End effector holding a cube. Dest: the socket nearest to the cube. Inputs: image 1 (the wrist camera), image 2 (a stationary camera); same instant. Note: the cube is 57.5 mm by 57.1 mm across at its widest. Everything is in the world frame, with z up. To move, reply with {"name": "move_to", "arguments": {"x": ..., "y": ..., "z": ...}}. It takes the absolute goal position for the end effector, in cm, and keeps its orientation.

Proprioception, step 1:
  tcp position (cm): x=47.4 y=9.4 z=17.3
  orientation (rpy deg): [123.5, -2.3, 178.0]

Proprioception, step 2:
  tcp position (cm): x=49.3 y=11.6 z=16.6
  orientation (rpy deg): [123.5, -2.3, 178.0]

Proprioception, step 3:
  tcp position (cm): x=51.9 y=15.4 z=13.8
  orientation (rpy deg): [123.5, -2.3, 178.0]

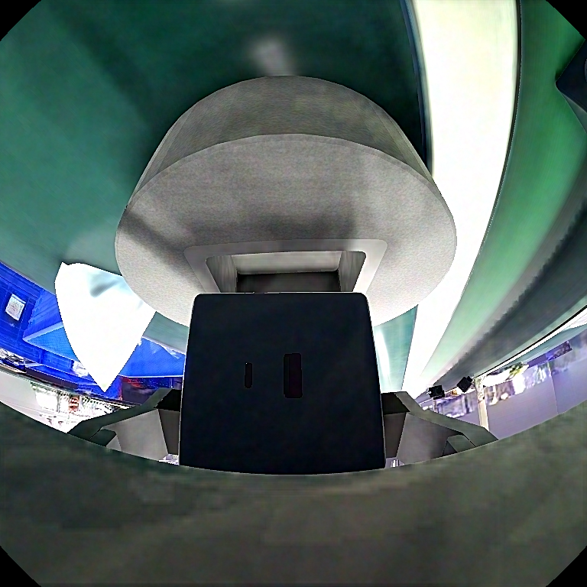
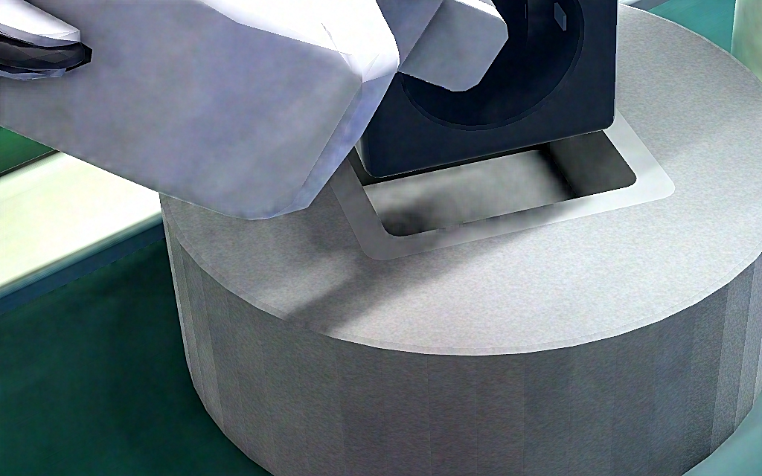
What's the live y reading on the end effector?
15.4 cm
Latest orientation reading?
[123.5, -2.3, 178.0]
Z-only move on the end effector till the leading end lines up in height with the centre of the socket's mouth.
{"name": "move_to", "arguments": {"x": 51.9, "y": 15.4, "z": 12.2}}
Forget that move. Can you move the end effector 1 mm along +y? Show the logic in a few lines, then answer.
Now at x=51.9 y=15.4 z=13.8
Move by x=0.0 y=0.1 z=0.0
x: 51.9 + 0.0 = 51.9
y: 15.4 + 0.1 = 15.5
z: 13.8 + 0.0 = 13.8
Answer: {"name": "move_to", "arguments": {"x": 51.9, "y": 15.5, "z": 13.8}}
